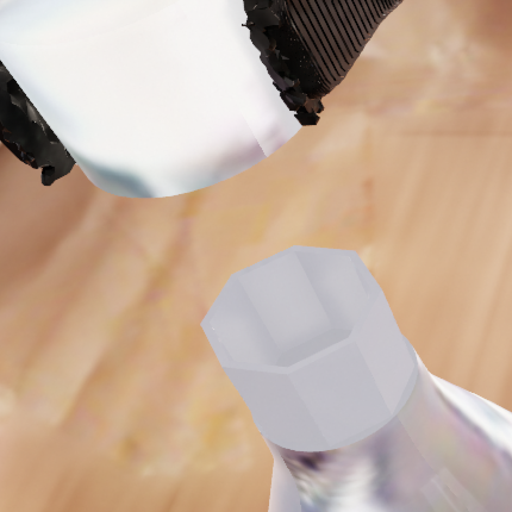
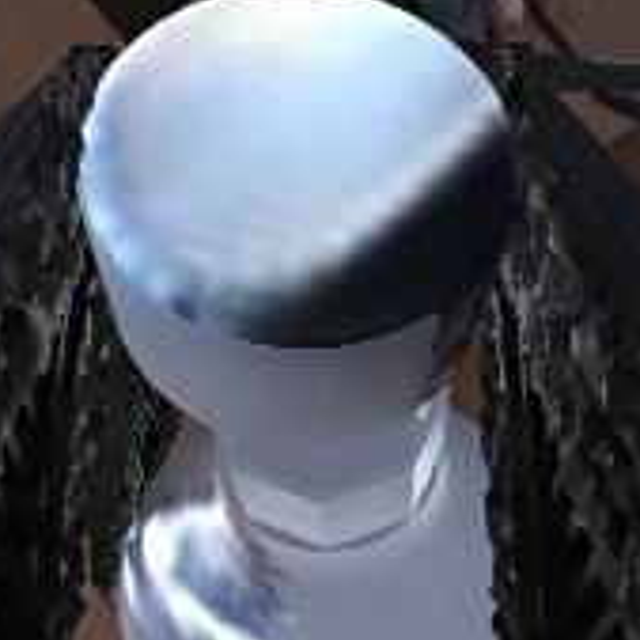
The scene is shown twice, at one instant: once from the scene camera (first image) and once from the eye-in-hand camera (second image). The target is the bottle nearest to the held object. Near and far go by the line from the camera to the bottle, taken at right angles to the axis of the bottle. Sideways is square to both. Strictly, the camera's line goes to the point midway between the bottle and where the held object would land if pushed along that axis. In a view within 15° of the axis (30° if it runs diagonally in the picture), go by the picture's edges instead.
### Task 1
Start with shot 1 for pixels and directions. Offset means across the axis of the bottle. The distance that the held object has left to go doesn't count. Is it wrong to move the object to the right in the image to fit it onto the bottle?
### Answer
Yes
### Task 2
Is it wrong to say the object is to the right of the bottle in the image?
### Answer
No
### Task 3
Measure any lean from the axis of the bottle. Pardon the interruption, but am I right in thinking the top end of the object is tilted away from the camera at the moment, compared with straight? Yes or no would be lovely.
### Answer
Yes
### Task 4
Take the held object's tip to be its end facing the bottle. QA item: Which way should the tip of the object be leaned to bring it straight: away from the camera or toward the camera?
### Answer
The tip should be leaned 3° away from the camera.
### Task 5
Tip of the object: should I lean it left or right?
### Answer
Left.
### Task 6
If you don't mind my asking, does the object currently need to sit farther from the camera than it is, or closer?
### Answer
closer
